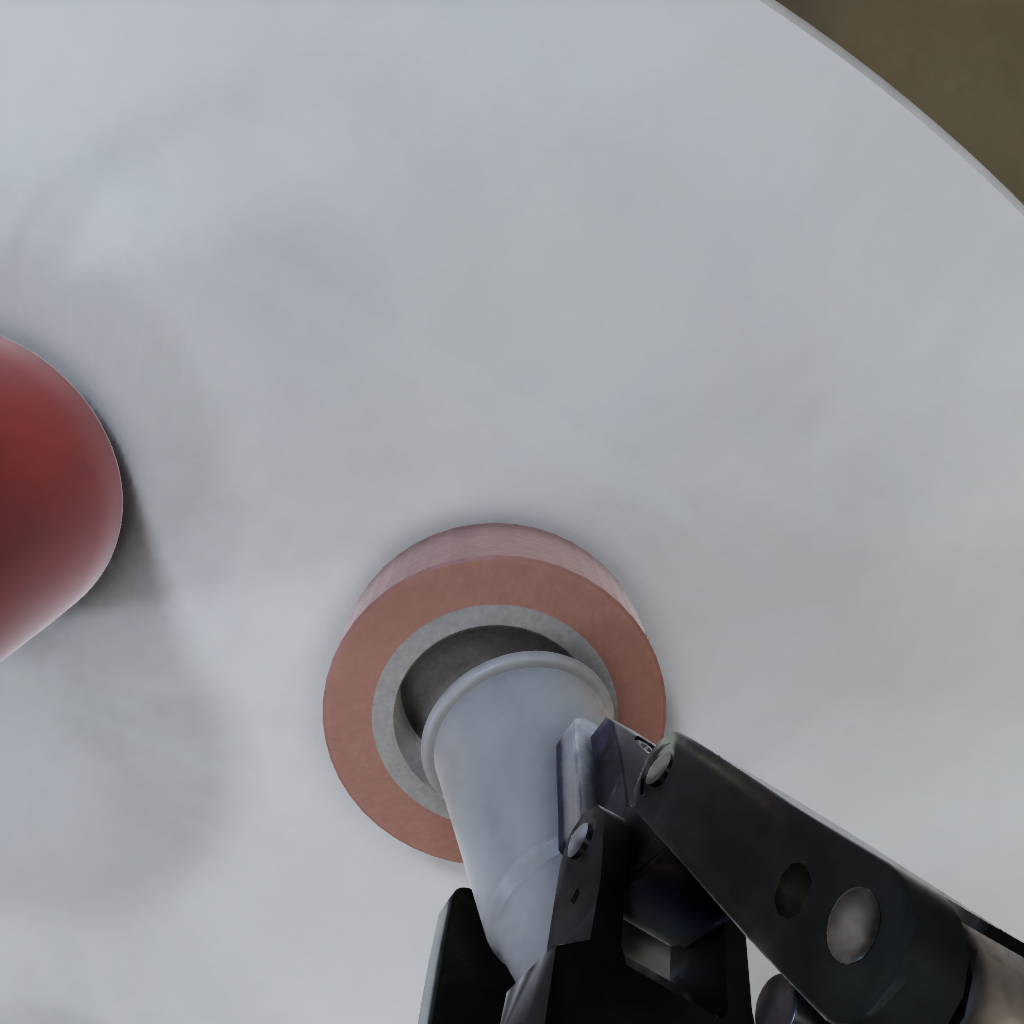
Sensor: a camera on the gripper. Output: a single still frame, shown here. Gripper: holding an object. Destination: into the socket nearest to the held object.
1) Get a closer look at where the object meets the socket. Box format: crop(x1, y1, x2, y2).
crop(370, 500, 800, 930)
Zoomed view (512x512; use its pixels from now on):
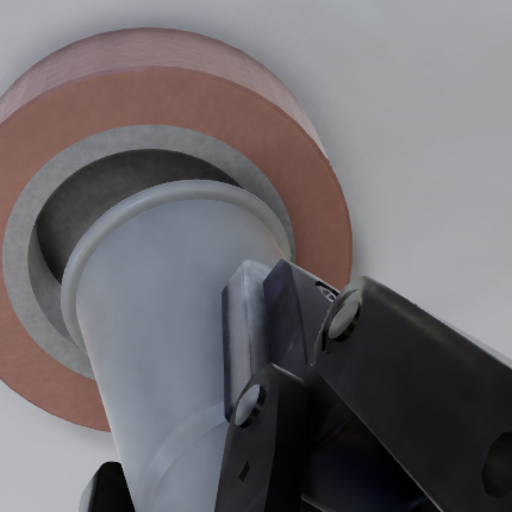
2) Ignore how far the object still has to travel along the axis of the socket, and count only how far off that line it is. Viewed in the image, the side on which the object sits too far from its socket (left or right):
Right
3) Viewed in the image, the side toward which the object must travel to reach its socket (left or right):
Left
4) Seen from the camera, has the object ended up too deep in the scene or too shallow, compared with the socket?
Too shallow
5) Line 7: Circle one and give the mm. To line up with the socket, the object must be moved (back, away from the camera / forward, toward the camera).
Back, away from the camera, 0.7 mm
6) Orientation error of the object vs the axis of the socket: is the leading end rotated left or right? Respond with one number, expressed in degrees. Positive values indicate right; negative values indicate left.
-13
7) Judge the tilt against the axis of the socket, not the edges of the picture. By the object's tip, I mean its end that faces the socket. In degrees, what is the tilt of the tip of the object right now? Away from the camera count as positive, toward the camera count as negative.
-10°
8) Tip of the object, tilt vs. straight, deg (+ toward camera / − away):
10°
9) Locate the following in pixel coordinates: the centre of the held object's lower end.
(175, 274)
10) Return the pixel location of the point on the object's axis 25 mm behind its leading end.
(211, 364)
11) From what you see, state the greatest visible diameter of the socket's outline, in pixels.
242 px
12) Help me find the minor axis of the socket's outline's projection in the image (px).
217 px
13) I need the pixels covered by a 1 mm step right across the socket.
4.9
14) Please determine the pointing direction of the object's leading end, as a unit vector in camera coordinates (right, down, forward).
[-0.25, -0.40, 0.88]
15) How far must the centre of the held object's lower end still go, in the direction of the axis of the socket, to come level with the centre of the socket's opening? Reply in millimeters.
7.0 mm
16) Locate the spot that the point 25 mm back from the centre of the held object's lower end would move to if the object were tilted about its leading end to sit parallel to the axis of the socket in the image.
(180, 347)
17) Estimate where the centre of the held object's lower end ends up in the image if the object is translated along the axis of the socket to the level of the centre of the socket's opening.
(174, 257)
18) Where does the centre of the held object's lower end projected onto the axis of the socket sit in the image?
(149, 279)
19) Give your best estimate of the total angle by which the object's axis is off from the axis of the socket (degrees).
16°
